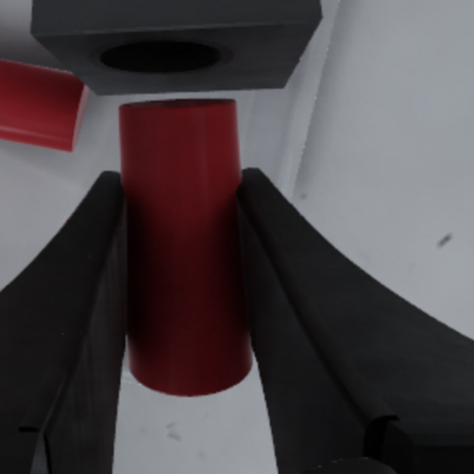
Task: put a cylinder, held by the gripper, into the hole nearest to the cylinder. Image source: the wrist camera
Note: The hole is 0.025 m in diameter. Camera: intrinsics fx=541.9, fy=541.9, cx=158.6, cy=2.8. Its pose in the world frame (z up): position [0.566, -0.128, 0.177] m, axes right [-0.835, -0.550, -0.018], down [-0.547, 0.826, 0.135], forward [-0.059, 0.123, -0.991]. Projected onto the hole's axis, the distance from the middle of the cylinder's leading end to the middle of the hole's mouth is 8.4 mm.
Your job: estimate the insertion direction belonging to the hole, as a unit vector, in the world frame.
[0.51, -0.72, -0.48]
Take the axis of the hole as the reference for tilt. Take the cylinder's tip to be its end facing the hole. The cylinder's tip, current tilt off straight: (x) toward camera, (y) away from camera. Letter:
x
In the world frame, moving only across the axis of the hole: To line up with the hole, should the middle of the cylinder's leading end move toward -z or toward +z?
+z
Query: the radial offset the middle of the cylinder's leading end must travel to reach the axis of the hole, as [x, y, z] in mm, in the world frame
[3.3, 0.7, 2.5]
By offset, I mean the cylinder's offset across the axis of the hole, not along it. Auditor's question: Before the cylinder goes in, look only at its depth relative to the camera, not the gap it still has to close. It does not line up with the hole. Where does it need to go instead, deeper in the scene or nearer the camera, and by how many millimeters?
Nearer the camera, 2.8 mm
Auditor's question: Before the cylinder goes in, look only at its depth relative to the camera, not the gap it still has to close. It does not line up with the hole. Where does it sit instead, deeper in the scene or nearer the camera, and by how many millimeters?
Deeper in the scene, 2.8 mm
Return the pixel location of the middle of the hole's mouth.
(161, 58)
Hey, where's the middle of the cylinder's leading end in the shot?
(177, 102)
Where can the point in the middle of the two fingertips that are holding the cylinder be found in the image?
(182, 211)
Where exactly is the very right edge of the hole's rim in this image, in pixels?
(222, 57)
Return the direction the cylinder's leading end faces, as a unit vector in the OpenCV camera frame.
[-0.05, -0.99, 0.12]
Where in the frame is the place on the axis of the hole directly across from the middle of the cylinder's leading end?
(161, 100)
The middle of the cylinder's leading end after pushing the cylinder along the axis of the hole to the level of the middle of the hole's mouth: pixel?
(176, 61)
